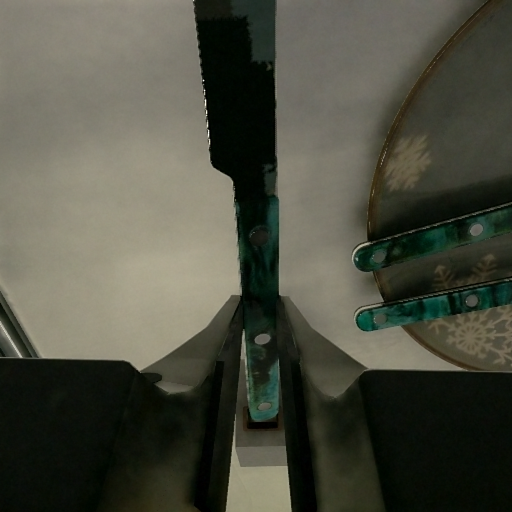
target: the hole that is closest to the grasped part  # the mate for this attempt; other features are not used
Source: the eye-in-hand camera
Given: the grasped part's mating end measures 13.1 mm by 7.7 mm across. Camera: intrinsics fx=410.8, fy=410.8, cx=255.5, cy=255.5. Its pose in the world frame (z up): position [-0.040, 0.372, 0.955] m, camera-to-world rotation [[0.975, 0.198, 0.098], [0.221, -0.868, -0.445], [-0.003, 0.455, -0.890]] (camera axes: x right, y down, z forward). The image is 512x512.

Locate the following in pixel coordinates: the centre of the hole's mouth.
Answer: (262, 418)
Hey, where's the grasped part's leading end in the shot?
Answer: (263, 413)
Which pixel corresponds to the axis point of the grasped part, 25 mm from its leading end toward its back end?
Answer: (262, 383)
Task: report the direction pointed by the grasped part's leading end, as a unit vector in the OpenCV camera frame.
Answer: [0.03, 0.77, 0.64]
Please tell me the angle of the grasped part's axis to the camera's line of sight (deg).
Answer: 29
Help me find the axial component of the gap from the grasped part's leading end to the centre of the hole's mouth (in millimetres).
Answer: 0.9
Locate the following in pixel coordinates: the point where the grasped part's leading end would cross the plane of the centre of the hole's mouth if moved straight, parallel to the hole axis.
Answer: (263, 414)
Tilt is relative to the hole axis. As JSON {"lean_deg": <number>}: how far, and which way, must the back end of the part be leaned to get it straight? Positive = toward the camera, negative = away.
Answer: {"lean_deg": 13}
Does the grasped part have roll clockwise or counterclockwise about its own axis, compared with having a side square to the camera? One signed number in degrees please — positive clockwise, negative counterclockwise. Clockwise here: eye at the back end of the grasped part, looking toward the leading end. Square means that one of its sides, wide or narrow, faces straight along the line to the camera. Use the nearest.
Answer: -10
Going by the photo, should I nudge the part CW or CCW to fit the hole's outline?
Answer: Nudge it 11° CW.
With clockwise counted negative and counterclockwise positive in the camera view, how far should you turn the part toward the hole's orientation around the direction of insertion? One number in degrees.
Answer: -11°
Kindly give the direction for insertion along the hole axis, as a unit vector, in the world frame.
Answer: [0.22, -0.87, -0.43]
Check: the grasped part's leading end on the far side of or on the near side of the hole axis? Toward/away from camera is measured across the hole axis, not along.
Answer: Far side
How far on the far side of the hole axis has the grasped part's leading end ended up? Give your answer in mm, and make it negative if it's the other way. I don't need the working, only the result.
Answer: +1.7
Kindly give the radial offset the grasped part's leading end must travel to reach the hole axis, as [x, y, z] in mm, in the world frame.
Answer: [-0.3, -0.9, 1.6]
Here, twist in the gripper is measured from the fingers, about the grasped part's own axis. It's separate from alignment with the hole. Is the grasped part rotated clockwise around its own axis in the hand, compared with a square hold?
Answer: No
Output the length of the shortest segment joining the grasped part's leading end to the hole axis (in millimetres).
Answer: 1.8
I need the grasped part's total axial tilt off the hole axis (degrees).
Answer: 13
